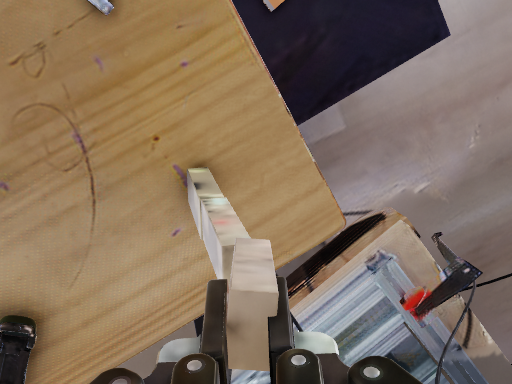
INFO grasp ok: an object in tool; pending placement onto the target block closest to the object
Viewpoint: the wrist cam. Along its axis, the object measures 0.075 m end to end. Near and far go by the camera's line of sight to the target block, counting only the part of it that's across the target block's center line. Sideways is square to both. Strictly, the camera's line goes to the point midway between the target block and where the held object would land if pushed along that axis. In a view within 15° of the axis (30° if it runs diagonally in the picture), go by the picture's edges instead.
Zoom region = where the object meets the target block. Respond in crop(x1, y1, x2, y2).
crop(80, 84, 380, 384)
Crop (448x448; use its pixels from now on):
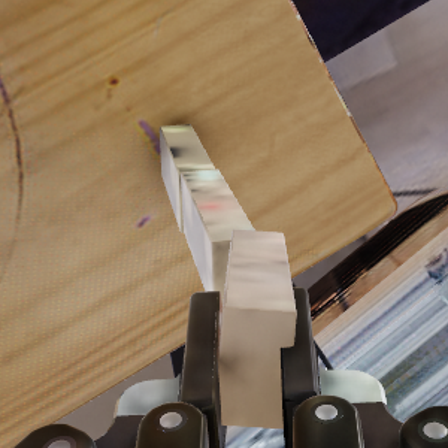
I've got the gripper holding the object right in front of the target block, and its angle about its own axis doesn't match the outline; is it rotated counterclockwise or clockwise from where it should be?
It's rotated 7° clockwise from where it should be.
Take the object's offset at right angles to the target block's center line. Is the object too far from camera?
No
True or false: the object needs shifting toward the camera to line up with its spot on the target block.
False
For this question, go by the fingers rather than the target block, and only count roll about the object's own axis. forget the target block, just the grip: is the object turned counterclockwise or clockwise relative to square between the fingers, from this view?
clockwise
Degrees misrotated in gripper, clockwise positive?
+7°
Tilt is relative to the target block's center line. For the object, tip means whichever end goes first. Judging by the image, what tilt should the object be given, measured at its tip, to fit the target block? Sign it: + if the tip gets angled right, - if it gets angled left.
-6°
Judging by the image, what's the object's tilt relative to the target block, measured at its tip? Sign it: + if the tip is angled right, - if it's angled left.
6°
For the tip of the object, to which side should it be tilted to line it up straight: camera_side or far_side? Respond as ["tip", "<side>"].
["tip", "camera_side"]
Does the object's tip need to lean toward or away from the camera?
It needs to lean toward the camera.
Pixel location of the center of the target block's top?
(236, 277)
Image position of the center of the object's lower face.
(254, 272)
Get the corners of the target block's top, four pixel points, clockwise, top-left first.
(210, 241), (260, 236), (262, 312), (213, 317)
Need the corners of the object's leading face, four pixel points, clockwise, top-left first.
(232, 228), (283, 232), (276, 315), (226, 312)
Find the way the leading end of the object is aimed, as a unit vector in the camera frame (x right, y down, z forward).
[-0.02, -0.12, 0.99]
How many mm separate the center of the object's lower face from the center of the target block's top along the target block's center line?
10.3 mm
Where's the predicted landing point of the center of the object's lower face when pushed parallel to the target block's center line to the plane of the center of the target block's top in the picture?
(248, 258)
